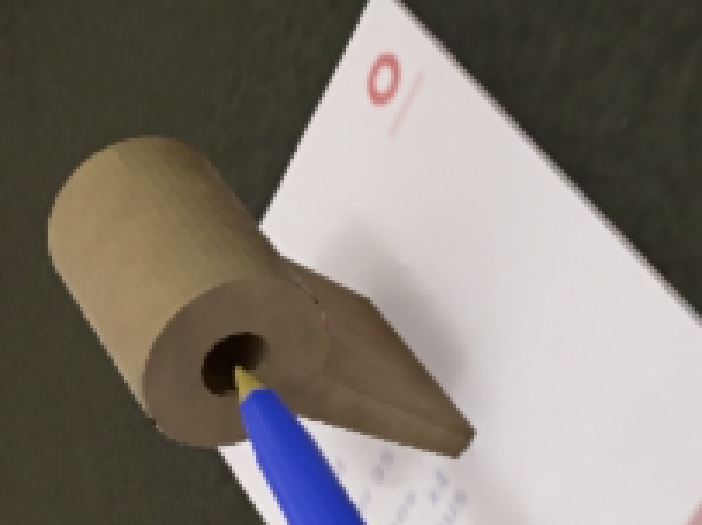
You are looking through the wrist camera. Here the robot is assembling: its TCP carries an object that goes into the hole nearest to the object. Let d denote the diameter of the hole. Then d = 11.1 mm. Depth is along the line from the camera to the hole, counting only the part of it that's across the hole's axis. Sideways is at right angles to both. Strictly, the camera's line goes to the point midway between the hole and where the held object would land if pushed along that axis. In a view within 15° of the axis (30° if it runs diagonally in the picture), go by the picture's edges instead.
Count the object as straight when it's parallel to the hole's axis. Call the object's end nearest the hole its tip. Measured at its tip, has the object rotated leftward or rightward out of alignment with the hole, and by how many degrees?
Rightward, 3.2°
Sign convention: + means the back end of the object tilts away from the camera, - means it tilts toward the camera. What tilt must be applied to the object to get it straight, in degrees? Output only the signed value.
+5.3
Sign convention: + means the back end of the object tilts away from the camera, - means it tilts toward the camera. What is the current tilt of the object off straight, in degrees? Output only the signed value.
-5.3
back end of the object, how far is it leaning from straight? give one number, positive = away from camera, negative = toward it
-5.3°
